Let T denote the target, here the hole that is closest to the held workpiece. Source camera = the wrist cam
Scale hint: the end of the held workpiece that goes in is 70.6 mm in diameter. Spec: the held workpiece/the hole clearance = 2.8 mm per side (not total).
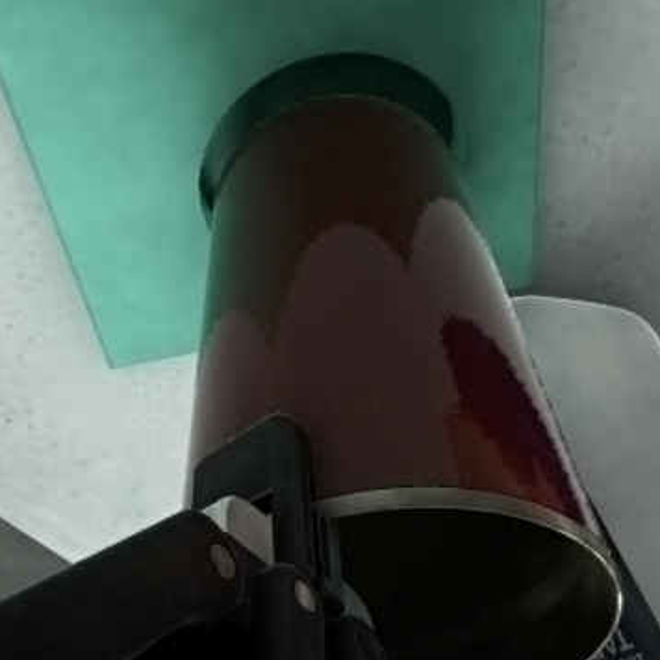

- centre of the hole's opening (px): [332, 182]
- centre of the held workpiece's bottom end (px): [334, 201]
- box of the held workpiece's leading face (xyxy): [214, 91, 455, 292]
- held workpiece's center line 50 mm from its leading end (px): [350, 322]
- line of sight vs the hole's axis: 34°
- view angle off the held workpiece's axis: 37°
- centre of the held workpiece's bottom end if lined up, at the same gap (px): [334, 191]
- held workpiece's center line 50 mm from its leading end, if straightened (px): [365, 314]
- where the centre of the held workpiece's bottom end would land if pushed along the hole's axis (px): [332, 192]

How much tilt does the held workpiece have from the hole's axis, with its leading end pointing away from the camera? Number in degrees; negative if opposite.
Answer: -1

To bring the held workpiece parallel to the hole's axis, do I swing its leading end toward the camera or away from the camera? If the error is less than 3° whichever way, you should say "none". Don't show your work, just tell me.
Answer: none

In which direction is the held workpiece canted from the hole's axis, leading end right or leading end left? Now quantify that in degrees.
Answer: right, 5°

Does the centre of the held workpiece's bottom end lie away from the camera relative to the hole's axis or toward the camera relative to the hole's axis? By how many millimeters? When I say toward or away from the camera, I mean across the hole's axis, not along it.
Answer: away, 3 mm
